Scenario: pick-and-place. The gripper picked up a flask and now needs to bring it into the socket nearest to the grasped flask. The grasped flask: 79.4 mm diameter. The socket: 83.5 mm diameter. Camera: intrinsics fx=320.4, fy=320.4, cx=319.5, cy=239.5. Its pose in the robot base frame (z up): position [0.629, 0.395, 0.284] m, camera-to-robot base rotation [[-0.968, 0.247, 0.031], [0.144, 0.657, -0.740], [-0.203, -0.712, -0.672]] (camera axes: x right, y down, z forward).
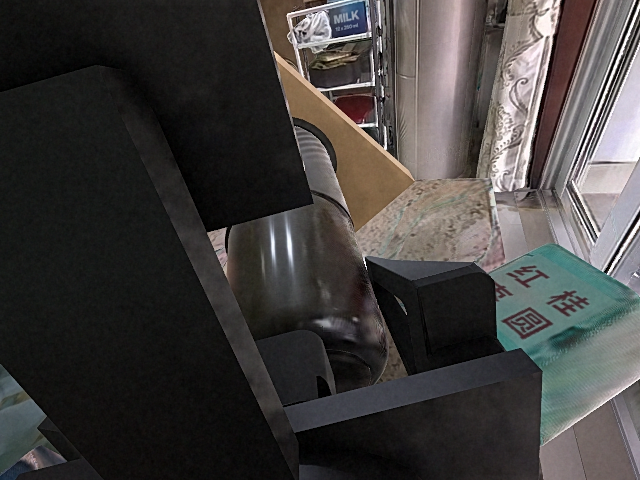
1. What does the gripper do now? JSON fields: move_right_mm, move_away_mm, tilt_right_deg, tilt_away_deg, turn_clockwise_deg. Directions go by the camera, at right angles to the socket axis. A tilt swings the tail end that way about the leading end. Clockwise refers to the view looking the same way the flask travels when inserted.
{"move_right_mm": 1.9, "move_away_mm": 12.6, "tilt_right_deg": -4, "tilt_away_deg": 4, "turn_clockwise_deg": 0}
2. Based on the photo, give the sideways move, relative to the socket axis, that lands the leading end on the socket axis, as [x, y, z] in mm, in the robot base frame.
[1.7, -0.1, -12.6]
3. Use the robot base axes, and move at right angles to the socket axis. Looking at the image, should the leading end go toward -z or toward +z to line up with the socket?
-z
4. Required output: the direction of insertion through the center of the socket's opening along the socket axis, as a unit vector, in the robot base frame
[-0.06, -1.00, 0.00]
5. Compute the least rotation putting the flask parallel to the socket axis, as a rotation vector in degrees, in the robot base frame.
[-3, 0, -4]
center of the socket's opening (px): (285, 168)
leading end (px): (282, 172)
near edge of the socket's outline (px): (285, 123)
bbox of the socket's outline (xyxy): [238, 123, 330, 205]
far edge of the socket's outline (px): (284, 205)
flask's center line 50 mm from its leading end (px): (287, 205)
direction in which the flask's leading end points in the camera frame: [-0.15, -0.62, 0.77]
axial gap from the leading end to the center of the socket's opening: 29.8 mm
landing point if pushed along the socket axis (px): (283, 155)
